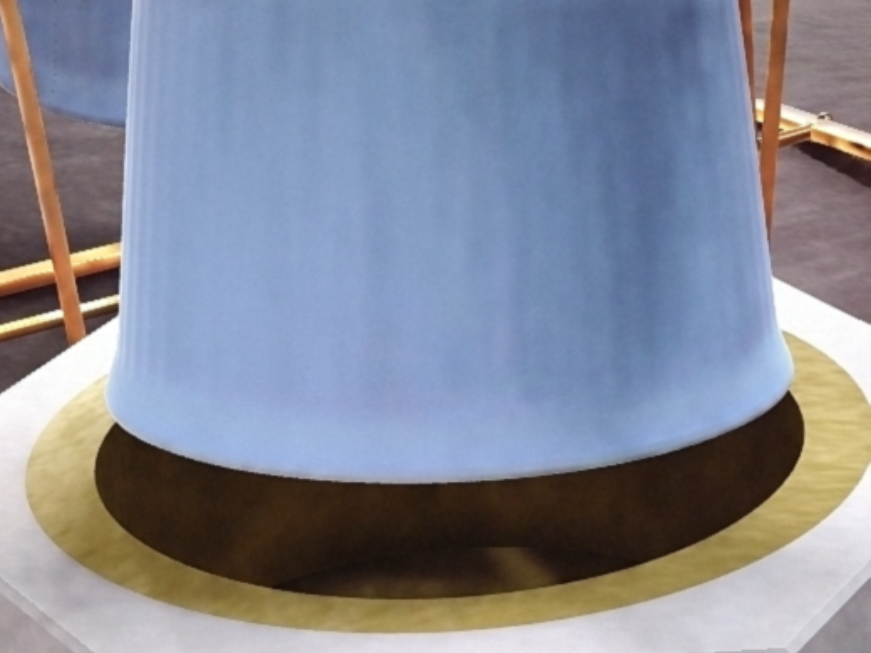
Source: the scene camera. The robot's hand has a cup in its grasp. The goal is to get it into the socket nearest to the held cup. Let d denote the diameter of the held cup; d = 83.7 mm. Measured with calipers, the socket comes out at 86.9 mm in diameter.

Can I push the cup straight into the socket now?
Not yet. Swing the cup's tail end 7° closer to the camera, pivoting on its leading end. Then guide it straight in.
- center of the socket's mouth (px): [447, 440]
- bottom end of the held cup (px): [448, 382]
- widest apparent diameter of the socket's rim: 709 px
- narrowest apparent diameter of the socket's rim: 290 px
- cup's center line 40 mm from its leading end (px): [435, 59]
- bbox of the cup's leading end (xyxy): [105, 294, 793, 485]
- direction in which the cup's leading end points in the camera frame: [0.04, 0.96, 0.28]
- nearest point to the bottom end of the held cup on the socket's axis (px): [444, 382]
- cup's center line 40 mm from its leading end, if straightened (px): [427, 71]
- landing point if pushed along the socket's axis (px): [452, 440]
